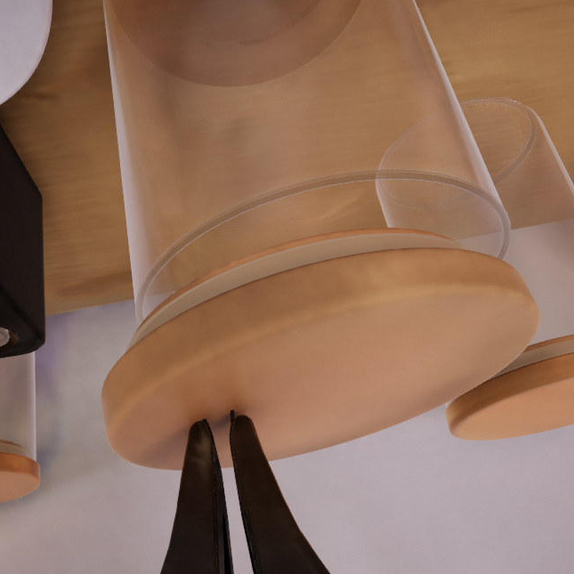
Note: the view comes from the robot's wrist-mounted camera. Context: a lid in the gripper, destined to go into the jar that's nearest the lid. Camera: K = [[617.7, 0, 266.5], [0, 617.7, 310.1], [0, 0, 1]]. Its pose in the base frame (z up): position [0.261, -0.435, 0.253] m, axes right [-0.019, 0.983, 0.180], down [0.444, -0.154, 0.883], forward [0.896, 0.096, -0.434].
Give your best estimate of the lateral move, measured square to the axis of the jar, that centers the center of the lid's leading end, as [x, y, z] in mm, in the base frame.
[3.5, 7.7, 0.0]

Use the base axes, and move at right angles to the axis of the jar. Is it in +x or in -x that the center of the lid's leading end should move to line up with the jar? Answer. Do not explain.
+x

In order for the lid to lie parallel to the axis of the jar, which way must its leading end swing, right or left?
Right

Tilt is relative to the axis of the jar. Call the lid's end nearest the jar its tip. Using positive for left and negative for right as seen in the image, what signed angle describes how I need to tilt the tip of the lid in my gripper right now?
-3.1°

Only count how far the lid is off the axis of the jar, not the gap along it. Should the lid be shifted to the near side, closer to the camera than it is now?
No

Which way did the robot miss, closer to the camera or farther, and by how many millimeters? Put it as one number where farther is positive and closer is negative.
-4.9 mm

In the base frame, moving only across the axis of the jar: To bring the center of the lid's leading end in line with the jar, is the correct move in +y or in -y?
+y

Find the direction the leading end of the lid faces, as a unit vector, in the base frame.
[0.01, -0.05, -1.00]

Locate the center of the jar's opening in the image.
[323, 295]

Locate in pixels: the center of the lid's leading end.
[305, 329]

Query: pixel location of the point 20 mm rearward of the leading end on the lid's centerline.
[326, 401]

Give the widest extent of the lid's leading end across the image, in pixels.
360 px

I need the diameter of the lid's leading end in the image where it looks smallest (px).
145 px

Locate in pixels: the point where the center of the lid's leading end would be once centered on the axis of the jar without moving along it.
[332, 330]

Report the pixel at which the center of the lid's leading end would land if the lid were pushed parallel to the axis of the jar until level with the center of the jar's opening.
[296, 293]

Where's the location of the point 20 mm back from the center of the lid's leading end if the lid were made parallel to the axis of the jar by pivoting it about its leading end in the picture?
[322, 402]

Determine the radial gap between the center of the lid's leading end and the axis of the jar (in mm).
8.4 mm
